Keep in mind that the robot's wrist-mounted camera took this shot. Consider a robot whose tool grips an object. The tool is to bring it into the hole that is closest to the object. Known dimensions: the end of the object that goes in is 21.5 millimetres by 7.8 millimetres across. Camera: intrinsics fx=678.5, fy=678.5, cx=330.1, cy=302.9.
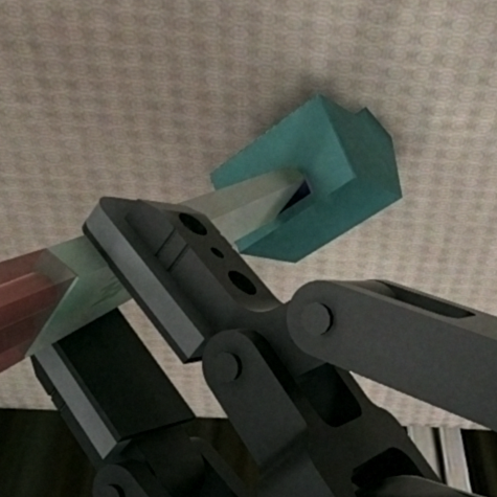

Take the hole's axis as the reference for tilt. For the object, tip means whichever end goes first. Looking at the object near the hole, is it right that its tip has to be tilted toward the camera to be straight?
Yes
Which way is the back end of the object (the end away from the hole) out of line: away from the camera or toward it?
Toward it
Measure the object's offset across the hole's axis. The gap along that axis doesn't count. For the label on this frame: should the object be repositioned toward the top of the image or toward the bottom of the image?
Bottom
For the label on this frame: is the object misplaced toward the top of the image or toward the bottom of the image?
Top
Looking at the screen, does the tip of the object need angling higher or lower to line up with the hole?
Lower
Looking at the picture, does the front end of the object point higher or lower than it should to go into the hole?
higher
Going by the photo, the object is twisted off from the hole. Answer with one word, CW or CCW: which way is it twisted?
CCW
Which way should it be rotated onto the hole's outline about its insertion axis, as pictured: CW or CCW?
CW
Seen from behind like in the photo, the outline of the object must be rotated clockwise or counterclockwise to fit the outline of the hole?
clockwise
